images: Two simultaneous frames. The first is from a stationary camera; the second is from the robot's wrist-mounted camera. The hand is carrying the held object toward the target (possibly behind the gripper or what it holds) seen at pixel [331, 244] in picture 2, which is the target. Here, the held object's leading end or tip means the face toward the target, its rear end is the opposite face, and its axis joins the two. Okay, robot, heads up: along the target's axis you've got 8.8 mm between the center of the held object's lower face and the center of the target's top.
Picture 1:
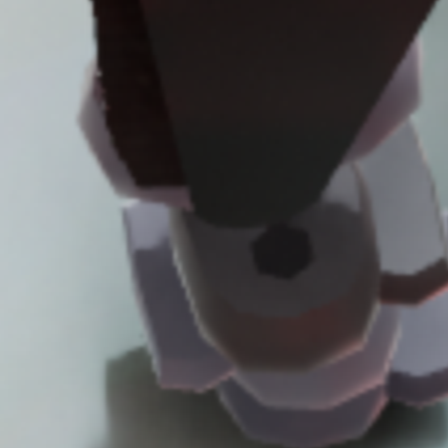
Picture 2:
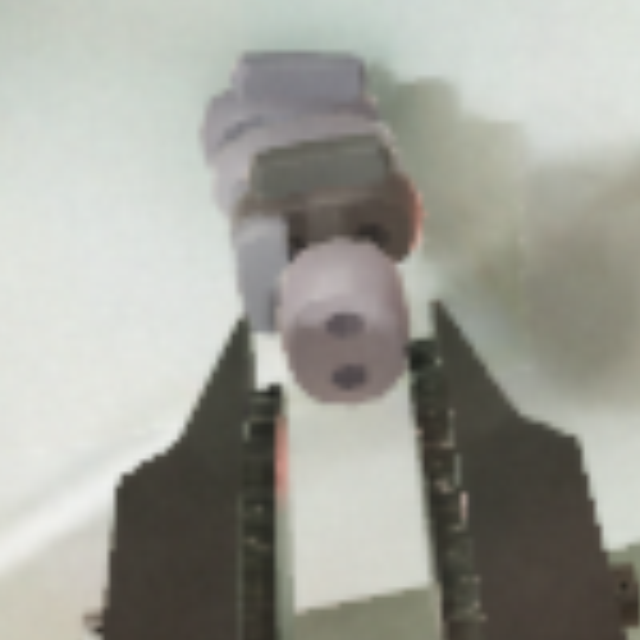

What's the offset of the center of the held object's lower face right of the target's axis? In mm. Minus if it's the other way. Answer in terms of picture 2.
-0.2
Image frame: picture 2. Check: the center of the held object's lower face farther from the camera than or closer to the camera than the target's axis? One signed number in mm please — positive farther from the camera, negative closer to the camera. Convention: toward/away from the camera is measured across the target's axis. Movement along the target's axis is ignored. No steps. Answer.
0.0
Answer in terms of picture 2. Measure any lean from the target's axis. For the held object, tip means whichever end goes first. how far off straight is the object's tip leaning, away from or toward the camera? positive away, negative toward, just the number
-8.1°
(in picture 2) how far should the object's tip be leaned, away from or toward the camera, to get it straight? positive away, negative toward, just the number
+8.1°
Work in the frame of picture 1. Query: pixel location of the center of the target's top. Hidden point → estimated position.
[269, 196]
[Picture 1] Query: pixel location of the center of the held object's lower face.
[262, 121]
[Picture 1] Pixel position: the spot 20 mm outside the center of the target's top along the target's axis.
[255, 22]
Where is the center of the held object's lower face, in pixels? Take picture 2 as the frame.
[342, 297]
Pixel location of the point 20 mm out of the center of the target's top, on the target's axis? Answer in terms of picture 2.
[361, 369]
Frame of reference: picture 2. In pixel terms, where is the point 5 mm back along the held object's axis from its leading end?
[345, 334]
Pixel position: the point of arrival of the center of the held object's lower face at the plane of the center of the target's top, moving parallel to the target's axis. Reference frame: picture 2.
[330, 245]
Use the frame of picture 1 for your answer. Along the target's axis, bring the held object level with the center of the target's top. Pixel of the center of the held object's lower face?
[268, 194]
